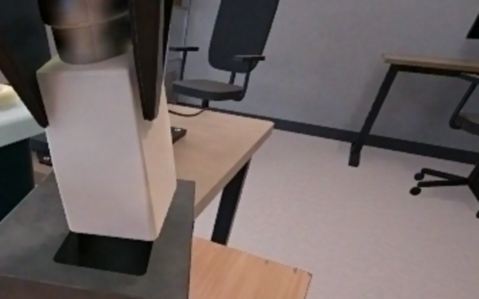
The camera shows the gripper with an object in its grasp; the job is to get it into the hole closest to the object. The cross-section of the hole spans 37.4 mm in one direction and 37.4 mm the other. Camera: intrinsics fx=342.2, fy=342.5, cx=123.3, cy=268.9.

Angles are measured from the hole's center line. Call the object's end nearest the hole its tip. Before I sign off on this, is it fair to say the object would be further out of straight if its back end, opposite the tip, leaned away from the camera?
No

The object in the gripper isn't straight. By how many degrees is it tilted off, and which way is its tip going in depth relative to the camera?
11°, tip away from the camera

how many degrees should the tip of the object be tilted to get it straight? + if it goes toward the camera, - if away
+11°

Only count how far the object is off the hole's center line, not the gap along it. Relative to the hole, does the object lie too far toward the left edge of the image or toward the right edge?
It lies too far toward the right edge.

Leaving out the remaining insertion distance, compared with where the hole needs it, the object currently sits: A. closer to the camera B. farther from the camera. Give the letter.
B

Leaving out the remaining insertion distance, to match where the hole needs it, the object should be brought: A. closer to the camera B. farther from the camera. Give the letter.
A

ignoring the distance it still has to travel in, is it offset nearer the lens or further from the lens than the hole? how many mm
further from the lens, 1.9 mm

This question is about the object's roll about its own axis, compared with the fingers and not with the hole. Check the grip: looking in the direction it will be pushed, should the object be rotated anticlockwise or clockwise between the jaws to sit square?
It should be rotated anticlockwise between the jaws.

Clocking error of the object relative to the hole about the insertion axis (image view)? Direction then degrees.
CW 8 deg

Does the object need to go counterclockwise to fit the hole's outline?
Yes

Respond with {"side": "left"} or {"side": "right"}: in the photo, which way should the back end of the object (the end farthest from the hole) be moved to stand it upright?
{"side": "right"}

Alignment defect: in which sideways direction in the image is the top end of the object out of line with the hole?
Left
